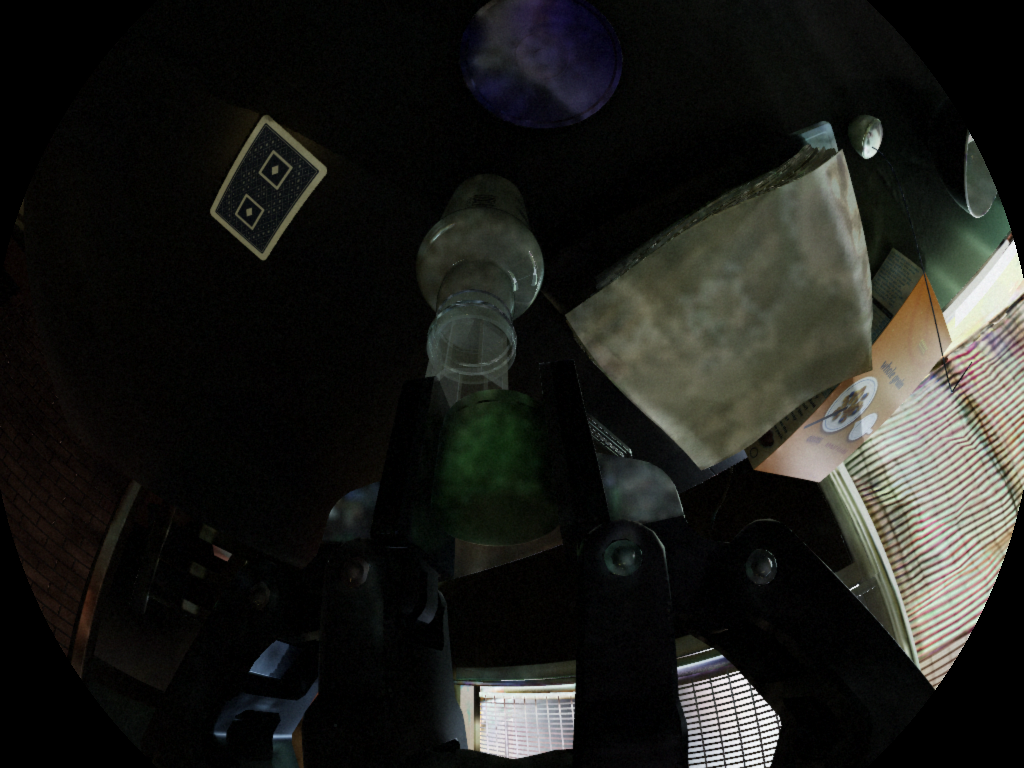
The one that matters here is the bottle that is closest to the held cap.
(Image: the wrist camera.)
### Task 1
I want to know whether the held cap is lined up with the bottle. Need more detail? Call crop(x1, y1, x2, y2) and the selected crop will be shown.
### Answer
crop(360, 340, 610, 590)
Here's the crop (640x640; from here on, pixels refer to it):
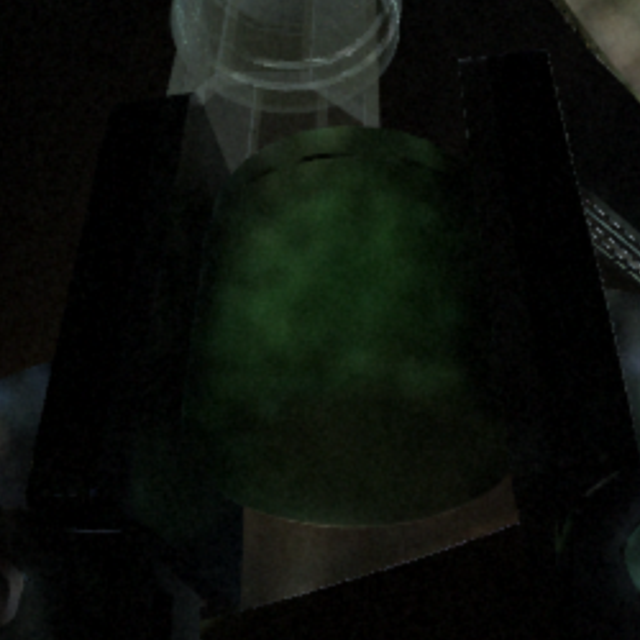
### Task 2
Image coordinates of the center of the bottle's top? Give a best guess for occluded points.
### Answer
[272, 153]
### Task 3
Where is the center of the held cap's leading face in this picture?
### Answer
[353, 232]
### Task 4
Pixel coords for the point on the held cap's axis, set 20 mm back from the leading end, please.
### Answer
[352, 429]
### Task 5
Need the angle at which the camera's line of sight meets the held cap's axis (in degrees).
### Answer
47°
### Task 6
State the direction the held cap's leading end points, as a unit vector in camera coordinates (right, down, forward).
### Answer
[-0.02, -0.63, 0.77]
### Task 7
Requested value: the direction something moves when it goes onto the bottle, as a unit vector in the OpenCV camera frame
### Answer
[-0.03, -0.69, 0.73]
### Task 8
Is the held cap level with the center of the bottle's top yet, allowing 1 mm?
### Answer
no
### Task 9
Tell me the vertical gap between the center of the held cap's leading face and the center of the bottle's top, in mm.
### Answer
6.2 mm
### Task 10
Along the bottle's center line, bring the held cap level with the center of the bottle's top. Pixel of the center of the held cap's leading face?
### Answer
[353, 180]
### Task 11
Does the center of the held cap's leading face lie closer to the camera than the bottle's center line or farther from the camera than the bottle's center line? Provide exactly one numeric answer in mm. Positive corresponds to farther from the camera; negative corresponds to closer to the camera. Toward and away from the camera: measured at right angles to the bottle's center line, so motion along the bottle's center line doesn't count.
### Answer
3.2
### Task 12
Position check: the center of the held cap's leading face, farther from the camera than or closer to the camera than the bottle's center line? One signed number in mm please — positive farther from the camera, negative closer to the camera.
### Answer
3.2
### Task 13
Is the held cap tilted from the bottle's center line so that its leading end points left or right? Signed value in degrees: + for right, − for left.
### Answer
1
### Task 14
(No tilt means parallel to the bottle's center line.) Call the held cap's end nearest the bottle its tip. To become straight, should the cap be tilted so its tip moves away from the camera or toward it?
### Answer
It should be tilted so its tip moves toward the camera.
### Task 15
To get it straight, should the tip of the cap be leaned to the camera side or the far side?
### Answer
Lean it 4° to the camera side.
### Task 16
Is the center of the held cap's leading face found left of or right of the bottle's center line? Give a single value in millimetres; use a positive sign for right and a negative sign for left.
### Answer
7.4
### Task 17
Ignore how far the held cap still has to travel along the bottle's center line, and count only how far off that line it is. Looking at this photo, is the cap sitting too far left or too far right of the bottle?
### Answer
It's sitting too far right.
